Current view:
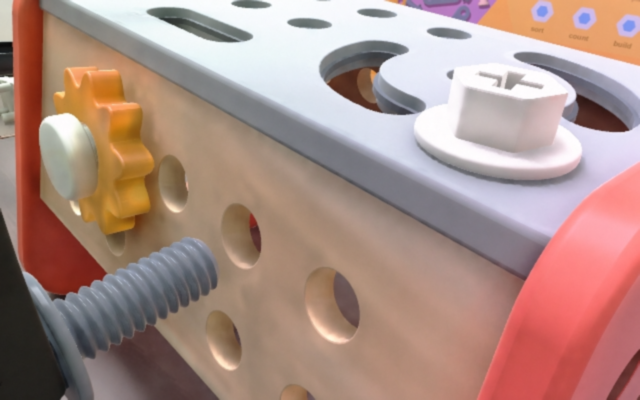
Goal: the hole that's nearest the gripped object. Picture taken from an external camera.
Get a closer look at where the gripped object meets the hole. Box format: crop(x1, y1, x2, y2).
crop(0, 30, 370, 400)
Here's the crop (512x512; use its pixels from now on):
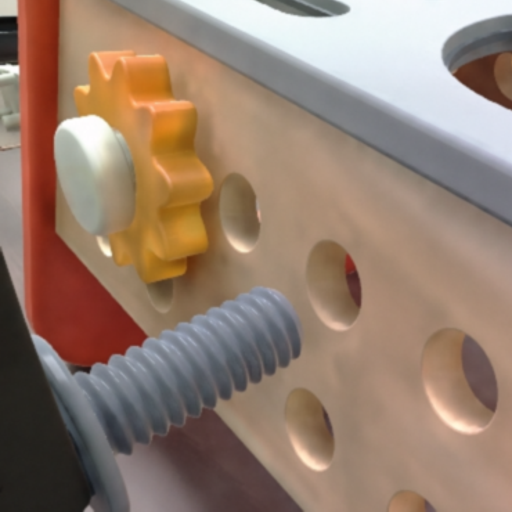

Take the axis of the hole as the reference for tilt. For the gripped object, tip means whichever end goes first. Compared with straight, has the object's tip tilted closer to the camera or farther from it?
Closer to the camera.

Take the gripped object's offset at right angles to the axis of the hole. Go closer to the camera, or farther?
Closer.

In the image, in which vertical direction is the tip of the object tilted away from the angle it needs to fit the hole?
Up

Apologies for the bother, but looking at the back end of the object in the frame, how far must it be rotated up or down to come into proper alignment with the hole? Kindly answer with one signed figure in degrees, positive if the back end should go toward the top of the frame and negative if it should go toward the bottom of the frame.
+13°

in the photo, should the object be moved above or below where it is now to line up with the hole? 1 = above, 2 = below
1

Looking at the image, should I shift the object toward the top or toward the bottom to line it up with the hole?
Shift it toward the top of the image.

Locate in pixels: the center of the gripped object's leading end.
[285, 319]

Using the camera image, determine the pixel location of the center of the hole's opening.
[332, 285]

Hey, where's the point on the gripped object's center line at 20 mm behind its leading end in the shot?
[188, 370]

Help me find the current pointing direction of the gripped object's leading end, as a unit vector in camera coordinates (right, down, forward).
[0.72, -0.37, 0.58]

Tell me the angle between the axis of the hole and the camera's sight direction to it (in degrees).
55

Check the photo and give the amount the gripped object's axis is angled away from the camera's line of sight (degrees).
67

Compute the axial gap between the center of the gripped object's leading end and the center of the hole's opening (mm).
8.4

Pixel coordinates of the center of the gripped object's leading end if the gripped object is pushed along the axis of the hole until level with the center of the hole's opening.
[322, 310]

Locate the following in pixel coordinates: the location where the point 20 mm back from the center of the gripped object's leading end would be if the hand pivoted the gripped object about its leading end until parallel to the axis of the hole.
[184, 344]
